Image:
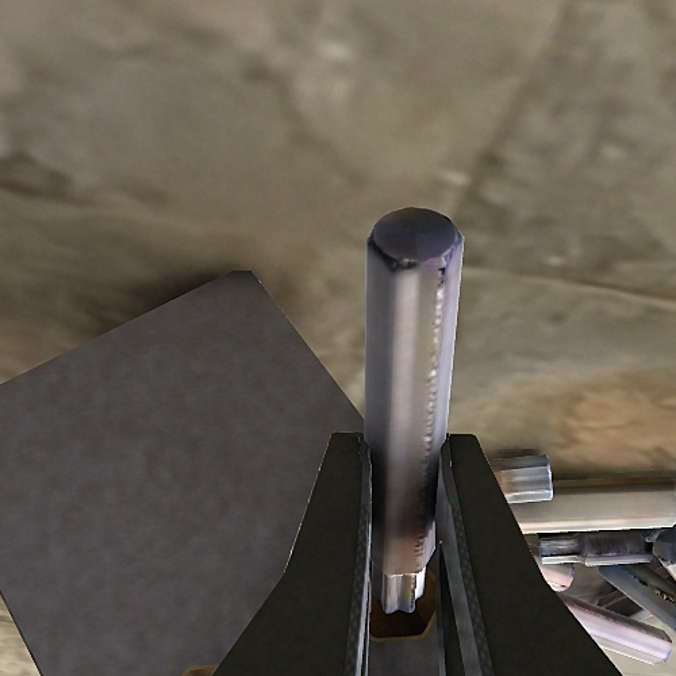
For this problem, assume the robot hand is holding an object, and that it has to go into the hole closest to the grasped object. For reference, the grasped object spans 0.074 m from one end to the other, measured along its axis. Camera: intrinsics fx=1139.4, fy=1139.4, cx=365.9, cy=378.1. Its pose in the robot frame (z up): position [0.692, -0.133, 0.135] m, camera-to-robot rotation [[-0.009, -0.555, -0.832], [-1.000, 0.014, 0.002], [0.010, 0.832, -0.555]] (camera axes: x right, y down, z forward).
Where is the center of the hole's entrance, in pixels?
[395, 597]
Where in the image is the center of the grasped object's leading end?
[397, 595]
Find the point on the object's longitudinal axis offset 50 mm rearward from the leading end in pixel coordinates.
[408, 381]
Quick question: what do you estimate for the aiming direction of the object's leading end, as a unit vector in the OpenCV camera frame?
[-0.01, 0.68, 0.73]
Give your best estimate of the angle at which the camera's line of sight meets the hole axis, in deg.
22.8 deg
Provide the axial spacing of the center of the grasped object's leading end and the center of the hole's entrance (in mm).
1.4 mm
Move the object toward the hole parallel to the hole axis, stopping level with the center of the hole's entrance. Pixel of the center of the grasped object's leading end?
[397, 598]
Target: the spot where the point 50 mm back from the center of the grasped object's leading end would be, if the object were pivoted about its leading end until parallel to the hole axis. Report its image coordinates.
[402, 432]
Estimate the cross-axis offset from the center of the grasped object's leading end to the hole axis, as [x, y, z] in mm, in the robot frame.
[0.0, 0.2, -0.1]
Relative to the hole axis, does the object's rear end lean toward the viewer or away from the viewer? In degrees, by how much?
away, 9.1 deg
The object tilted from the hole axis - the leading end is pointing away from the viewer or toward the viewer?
toward
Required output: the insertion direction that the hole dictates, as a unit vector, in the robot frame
[-1.00, 0.00, 0.00]
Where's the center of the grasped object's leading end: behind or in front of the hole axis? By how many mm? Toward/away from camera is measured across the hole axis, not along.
in front, 0.1 mm
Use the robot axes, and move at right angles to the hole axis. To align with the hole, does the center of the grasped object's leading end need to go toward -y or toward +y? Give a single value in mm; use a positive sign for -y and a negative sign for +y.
-0.2
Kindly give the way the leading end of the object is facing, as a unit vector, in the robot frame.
[-0.99, 0.02, 0.16]
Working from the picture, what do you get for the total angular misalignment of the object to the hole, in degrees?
9.1 deg
